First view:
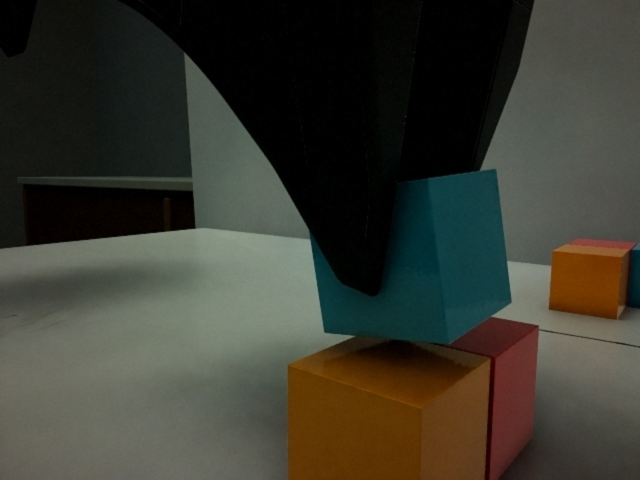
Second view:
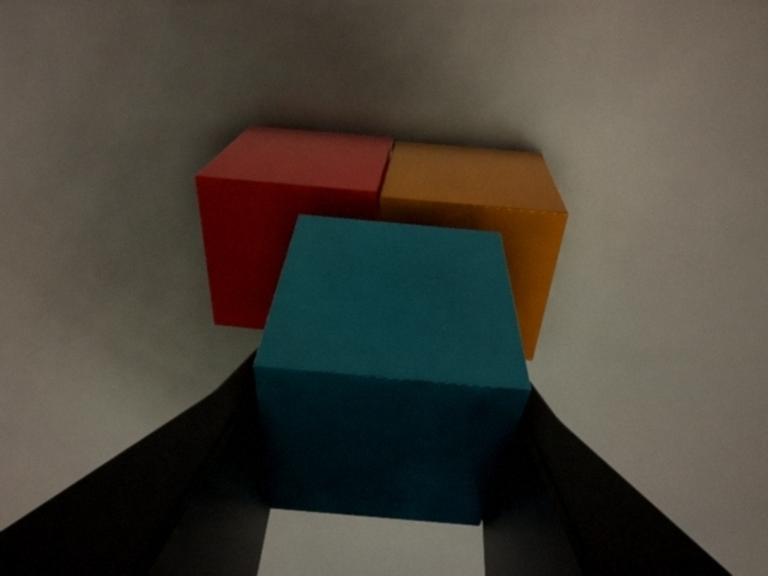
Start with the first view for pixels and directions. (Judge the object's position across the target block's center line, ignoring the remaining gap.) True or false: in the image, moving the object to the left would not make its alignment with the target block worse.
True
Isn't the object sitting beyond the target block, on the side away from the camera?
Yes
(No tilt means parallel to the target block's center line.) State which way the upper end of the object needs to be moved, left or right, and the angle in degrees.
Right, 9 degrees
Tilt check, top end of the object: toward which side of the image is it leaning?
Left
